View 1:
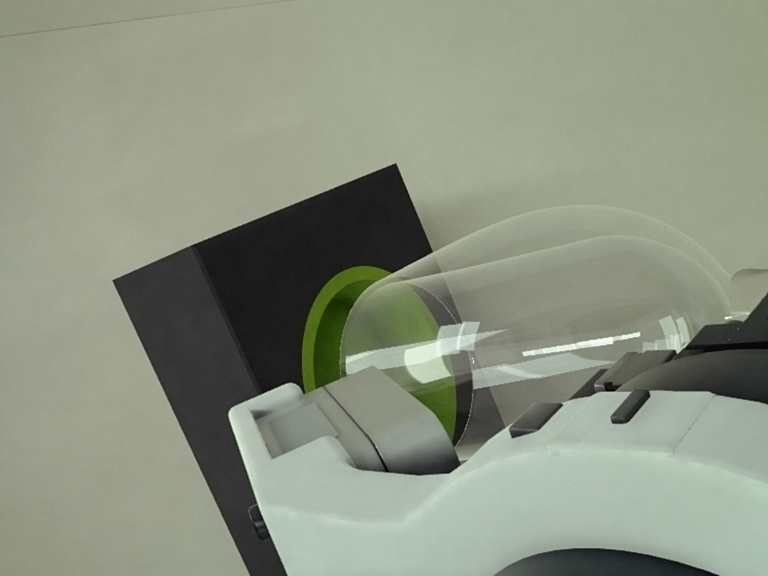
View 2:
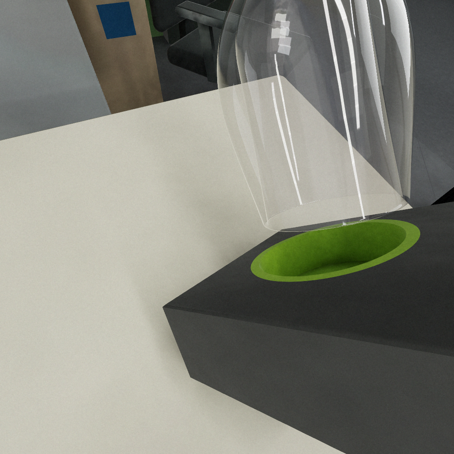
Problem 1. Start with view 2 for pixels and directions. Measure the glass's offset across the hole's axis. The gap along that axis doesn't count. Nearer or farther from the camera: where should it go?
farther

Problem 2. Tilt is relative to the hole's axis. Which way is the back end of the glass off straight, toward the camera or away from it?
Toward the camera, by 2°.

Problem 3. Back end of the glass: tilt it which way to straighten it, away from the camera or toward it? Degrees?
Away from the camera, 2°

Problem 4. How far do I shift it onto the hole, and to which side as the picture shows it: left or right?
6.0 mm to the left

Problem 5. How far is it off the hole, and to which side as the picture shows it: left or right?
6.0 mm to the right

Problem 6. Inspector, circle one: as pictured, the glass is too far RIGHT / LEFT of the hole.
Right

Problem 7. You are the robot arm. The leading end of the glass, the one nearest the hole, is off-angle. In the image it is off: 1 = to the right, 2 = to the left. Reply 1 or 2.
2
